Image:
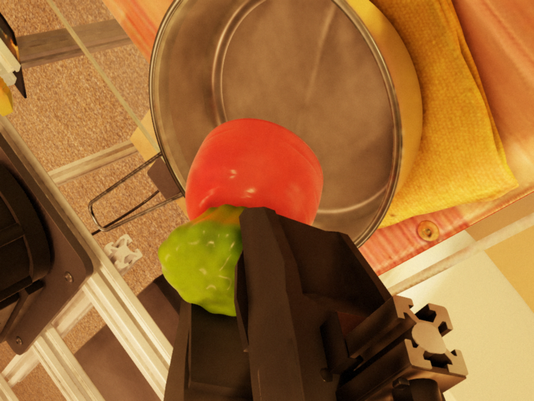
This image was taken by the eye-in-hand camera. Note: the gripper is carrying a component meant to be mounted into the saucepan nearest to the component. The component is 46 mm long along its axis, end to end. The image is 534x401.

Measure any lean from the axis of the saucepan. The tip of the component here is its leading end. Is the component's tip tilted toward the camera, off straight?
No.

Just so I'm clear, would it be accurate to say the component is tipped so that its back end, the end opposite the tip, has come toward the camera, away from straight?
Yes

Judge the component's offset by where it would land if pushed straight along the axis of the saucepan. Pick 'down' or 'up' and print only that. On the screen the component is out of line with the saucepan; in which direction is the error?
down

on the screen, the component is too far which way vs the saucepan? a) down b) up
a

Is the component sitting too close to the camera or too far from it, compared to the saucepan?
Too close

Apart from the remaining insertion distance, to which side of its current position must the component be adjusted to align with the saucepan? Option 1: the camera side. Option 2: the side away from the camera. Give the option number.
2

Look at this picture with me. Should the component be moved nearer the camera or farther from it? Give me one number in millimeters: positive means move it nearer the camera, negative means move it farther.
-3.0 mm

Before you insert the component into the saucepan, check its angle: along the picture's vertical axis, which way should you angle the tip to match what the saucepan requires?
Down
